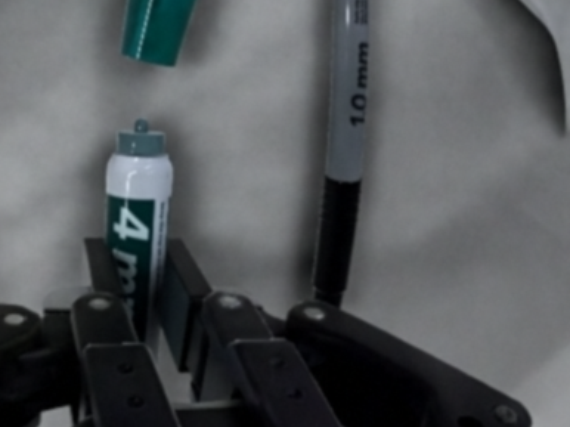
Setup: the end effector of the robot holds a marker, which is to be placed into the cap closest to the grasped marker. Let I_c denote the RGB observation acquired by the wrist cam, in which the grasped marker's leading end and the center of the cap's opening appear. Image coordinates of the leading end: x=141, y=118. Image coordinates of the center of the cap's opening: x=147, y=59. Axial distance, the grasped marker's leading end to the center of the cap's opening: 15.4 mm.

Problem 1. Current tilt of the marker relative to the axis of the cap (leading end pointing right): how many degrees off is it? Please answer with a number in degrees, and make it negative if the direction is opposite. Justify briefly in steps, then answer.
Leading end at x=141, y=118
50 mm back along its center line: x=132, y=298
If it were straight, that would be at x=99, y=284
The difference has a component of 34.9 px right
At about 3.49 px/mm, that's 34.9 / 3.49 = 10.0 mm
Its back end leans asin(10.0 / 50) = 12° that way, so its leading end points left
Answer: -12
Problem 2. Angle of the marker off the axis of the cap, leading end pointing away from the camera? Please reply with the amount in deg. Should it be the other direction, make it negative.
7
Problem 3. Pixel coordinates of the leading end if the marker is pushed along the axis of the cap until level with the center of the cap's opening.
x=155, y=61
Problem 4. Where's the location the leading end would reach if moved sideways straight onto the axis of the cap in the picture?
x=134, y=116
